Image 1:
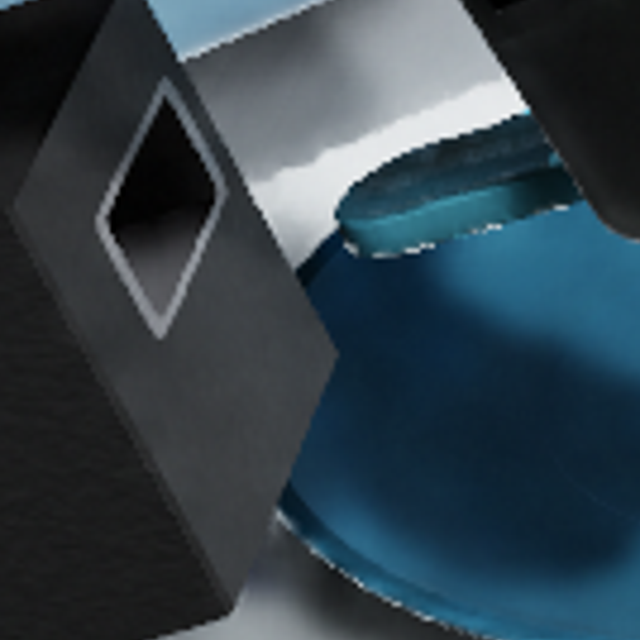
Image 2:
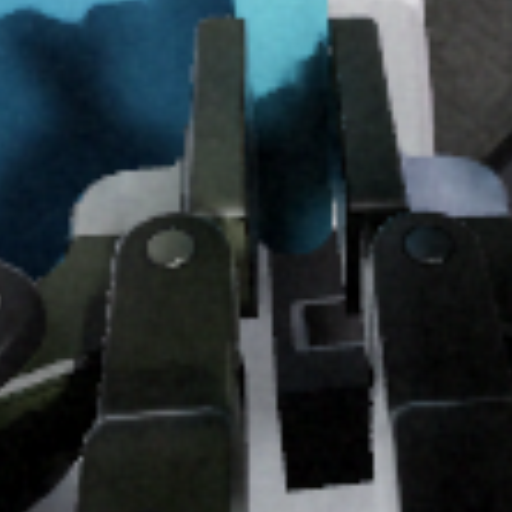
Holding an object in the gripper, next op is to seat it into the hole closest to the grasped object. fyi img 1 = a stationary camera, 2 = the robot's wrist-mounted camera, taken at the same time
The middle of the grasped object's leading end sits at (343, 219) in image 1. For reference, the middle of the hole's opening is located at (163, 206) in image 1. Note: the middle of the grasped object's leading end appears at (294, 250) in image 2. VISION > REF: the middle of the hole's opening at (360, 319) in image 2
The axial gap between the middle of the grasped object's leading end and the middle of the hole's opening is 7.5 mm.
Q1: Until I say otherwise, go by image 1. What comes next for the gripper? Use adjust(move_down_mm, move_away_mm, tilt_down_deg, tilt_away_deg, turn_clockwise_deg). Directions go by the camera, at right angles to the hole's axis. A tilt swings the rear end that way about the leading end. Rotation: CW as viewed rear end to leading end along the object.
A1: adjust(-5.0, -12.9, -2, 0, -4)
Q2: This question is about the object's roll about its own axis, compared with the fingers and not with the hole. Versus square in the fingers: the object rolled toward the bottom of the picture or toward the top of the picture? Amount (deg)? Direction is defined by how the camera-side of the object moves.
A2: Up, 3 deg
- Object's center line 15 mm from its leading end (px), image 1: (527, 165)
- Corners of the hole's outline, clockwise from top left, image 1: (165, 91), (220, 192), (160, 324), (103, 221)
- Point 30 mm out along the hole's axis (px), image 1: (533, 83)
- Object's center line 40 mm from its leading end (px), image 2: (282, 44)
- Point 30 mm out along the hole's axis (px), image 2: (357, 182)
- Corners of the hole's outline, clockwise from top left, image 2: (300, 304), (412, 293), (421, 335), (304, 347)
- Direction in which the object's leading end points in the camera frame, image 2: [-0.01, 0.81, 0.59]
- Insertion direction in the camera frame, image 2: [0.00, 0.79, 0.61]
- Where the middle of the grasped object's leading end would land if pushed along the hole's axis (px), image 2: (296, 281)
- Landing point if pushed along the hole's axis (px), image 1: (253, 248)
